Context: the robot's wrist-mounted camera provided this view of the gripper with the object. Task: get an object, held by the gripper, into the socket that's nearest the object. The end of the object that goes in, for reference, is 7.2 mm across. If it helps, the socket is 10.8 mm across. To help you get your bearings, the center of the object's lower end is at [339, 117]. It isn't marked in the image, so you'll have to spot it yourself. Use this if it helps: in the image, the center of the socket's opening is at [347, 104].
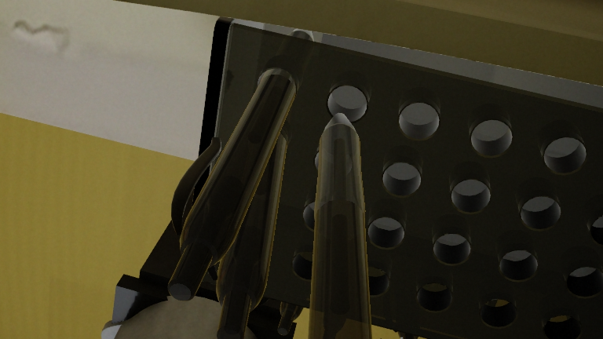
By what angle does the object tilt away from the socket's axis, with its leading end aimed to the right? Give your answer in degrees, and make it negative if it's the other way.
-6
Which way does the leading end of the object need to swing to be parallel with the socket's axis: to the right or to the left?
Right
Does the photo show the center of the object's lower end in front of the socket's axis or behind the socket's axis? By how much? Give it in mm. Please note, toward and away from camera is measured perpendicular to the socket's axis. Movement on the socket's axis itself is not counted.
4.1 mm behind
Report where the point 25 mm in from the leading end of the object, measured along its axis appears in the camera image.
[339, 157]
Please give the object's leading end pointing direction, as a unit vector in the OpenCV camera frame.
[0.05, -0.46, 0.89]
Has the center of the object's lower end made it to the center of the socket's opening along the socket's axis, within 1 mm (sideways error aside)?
Yes
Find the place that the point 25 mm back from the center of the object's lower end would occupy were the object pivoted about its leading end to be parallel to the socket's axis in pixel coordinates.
[328, 156]
